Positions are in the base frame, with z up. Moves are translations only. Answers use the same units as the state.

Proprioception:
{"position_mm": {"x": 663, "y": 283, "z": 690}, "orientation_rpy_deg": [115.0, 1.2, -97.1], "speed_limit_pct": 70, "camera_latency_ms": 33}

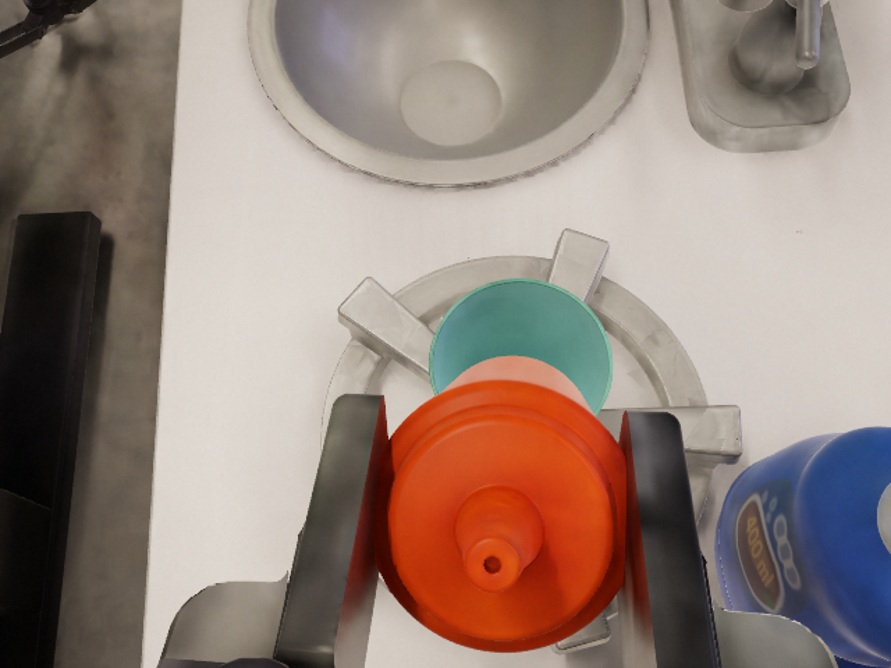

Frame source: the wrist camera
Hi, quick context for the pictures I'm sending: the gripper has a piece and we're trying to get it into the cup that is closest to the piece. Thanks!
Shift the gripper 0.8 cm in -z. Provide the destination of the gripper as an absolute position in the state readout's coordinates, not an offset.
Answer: {"x": 663, "y": 283, "z": 682}
